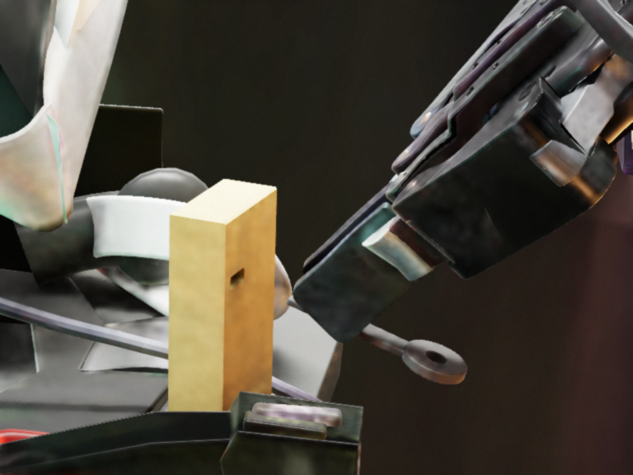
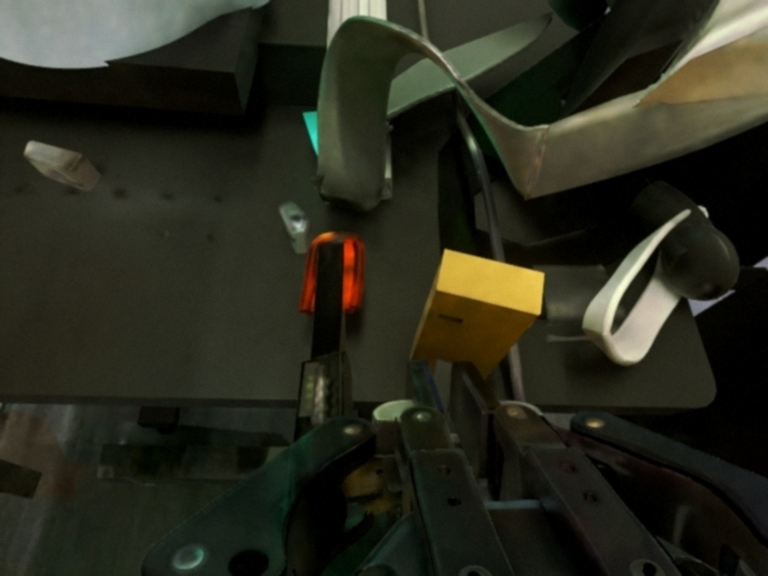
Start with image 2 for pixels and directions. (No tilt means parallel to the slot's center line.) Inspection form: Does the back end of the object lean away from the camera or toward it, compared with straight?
The back end leans 16° away from the camera.
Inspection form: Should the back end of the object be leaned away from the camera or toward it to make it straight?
The back end should be leaned 16° toward the camera.
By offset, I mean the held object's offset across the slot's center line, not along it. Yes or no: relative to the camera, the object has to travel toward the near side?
Yes
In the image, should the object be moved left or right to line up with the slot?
Left
